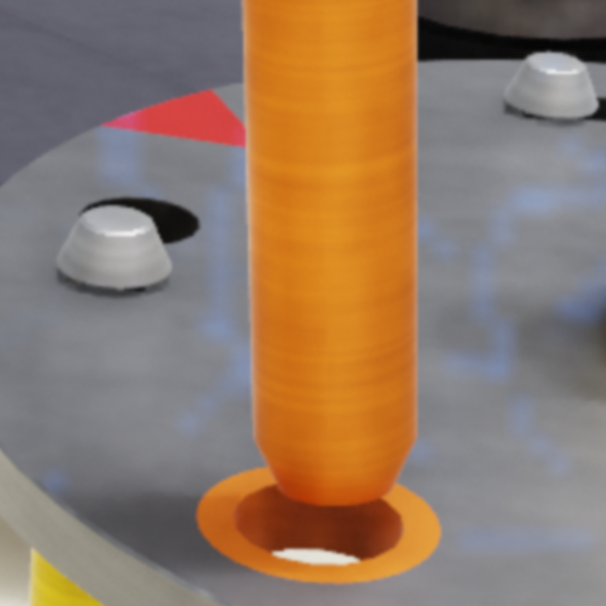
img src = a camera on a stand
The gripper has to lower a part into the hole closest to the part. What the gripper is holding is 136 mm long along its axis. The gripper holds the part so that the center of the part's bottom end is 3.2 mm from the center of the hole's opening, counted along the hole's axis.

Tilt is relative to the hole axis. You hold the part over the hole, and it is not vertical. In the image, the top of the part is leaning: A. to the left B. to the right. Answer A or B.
A
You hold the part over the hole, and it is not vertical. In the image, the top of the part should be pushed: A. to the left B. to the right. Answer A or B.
B
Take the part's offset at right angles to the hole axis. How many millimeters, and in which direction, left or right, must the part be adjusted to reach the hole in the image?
1.0 mm, left
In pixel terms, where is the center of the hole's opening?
(319, 521)
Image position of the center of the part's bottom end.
(336, 483)
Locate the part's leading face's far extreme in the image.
(339, 459)
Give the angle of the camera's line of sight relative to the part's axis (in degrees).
67.9 deg
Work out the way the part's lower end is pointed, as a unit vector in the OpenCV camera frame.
[-0.02, 0.93, 0.36]
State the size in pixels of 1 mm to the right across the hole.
13.6
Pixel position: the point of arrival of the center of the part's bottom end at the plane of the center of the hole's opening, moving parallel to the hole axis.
(332, 522)
